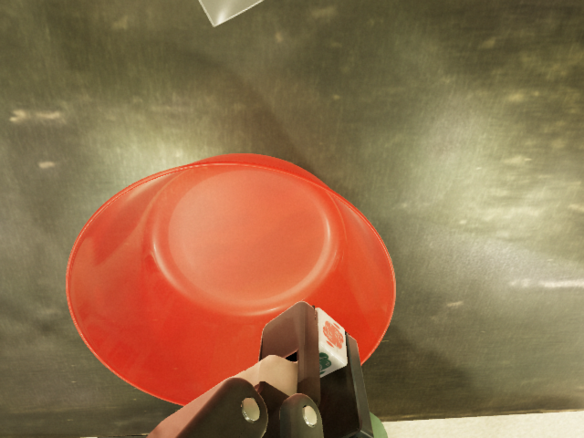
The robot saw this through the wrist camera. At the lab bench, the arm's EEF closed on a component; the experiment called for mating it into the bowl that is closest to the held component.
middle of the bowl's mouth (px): (235, 312)
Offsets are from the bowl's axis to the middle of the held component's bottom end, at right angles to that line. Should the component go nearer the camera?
Yes
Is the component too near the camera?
No
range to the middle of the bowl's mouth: 15.2 cm
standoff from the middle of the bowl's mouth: 3.4 mm
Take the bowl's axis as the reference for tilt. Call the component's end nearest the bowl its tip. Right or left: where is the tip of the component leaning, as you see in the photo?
right
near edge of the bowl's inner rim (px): (223, 164)
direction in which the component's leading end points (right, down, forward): [0.04, -0.57, 0.82]
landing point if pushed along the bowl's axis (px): (314, 319)
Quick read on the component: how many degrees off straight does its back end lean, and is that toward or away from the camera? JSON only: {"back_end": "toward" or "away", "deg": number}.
{"back_end": "away", "deg": 4}
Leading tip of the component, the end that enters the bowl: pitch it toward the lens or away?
Away
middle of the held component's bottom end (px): (315, 326)
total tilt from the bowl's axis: 6°
